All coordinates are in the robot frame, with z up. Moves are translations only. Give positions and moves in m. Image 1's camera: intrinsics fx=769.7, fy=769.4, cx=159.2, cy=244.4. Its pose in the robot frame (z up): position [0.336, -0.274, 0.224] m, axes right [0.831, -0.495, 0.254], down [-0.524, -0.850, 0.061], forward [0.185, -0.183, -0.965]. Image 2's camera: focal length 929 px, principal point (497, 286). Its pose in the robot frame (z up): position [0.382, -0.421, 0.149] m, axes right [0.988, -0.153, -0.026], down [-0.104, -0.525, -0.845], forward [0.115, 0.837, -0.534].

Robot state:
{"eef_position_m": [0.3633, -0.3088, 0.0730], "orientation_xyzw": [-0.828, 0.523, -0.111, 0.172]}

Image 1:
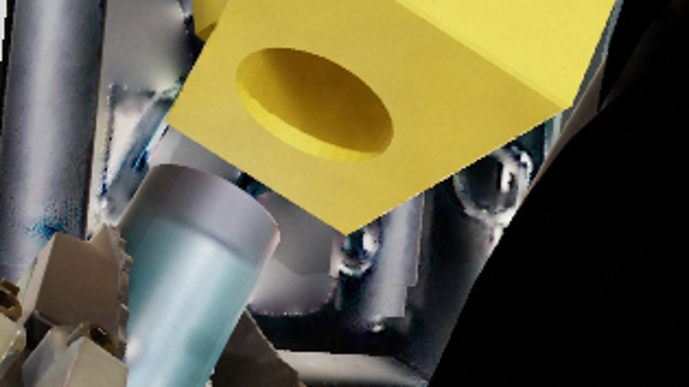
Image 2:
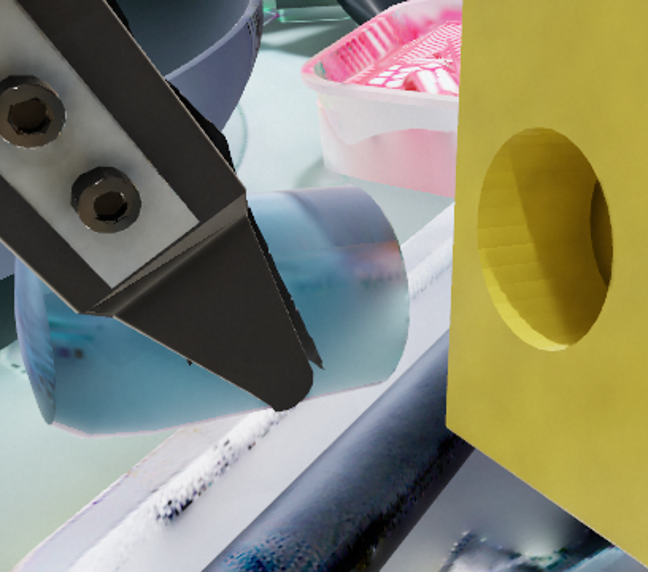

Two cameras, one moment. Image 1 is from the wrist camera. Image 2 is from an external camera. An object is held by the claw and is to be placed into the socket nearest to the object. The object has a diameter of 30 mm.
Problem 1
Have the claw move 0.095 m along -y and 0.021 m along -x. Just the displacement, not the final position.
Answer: [-0.0210, -0.0950, 0.0000]

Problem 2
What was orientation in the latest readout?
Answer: [-0.828, 0.523, -0.111, 0.172]

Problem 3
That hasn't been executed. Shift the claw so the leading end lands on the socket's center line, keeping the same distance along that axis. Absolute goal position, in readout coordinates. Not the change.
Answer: [0.3671, -0.3132, 0.0802]
